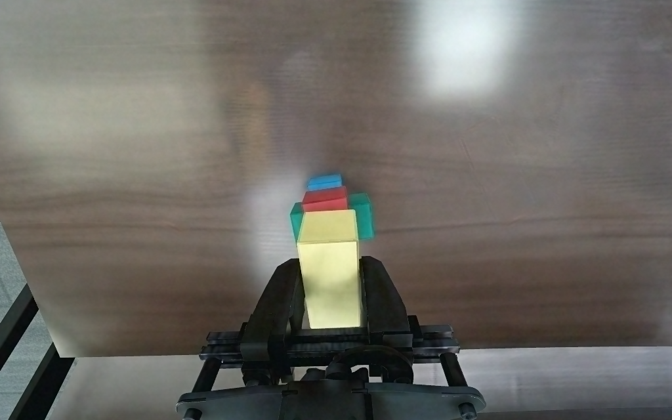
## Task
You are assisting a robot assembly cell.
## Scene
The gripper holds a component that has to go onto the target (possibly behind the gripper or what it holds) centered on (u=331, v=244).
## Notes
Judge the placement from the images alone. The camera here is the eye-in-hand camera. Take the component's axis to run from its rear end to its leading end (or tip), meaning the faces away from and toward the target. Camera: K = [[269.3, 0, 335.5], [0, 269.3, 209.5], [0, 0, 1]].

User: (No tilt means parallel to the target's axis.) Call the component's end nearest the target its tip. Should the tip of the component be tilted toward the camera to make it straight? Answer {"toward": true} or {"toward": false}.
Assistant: {"toward": false}
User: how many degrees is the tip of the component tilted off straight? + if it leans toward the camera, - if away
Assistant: +11.2°
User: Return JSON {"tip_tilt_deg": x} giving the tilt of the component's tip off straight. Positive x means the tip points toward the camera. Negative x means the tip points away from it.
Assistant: {"tip_tilt_deg": 11.2}
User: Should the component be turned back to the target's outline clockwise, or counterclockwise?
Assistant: counterclockwise
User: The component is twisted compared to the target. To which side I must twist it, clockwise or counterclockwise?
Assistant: Counterclockwise
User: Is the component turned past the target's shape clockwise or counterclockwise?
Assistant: clockwise
